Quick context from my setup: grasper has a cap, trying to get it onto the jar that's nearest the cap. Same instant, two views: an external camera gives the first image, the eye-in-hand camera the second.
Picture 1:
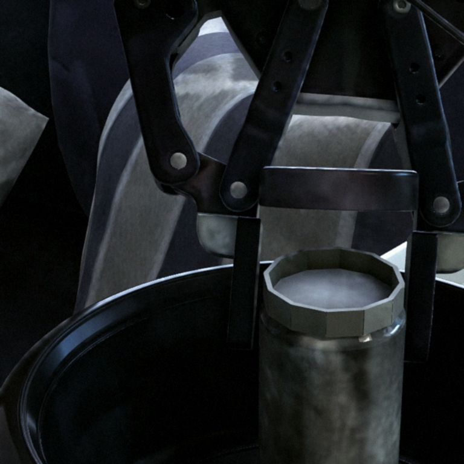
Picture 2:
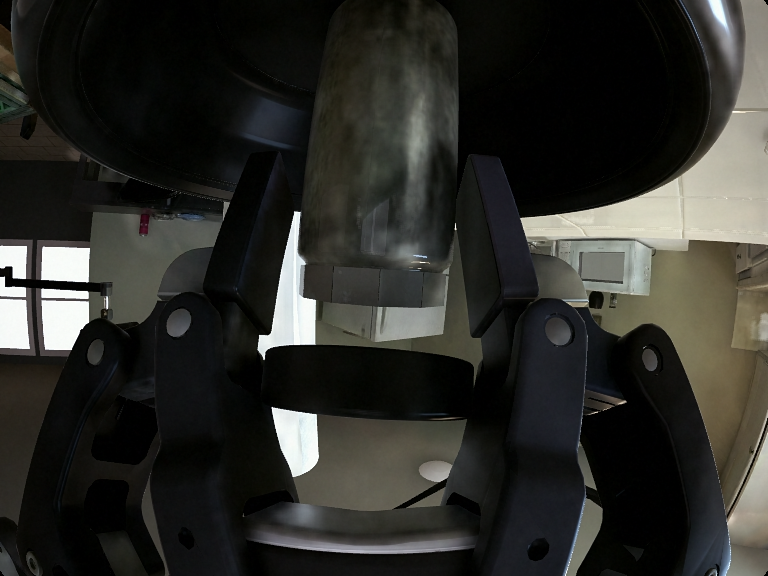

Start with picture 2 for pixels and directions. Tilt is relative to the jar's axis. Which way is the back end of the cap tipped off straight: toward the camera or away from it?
The back end is tipped toward the camera.
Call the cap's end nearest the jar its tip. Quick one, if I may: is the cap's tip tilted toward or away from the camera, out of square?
Away
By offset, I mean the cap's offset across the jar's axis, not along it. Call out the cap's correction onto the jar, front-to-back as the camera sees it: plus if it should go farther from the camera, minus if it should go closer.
+17.8 mm
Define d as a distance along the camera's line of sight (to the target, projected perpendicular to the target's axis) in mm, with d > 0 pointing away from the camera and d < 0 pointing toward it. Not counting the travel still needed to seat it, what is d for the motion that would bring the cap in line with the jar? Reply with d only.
17.8
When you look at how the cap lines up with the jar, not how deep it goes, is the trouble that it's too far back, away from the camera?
No
